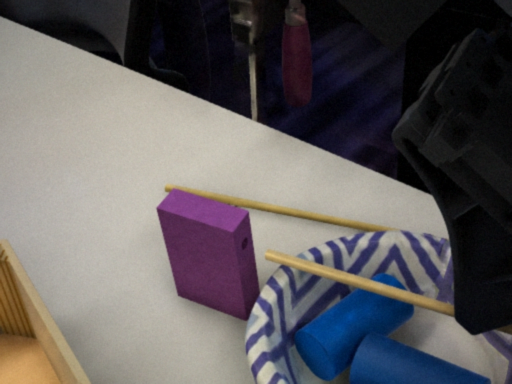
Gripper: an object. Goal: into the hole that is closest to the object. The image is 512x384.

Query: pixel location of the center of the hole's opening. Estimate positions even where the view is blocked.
(244, 243)
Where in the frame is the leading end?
(266, 254)
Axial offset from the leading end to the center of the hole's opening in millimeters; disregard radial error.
15.5 mm
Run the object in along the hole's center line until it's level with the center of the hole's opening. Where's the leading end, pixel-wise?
(240, 245)
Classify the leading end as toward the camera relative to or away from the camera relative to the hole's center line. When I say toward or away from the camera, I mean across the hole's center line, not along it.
toward
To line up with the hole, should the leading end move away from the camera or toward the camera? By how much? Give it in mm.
4.7 mm away
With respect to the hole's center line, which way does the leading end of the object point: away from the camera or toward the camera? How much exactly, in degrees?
0.7° toward
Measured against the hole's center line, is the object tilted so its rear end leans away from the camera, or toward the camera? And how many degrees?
0.7° away
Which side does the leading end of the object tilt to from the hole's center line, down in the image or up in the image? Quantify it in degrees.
0.9° down
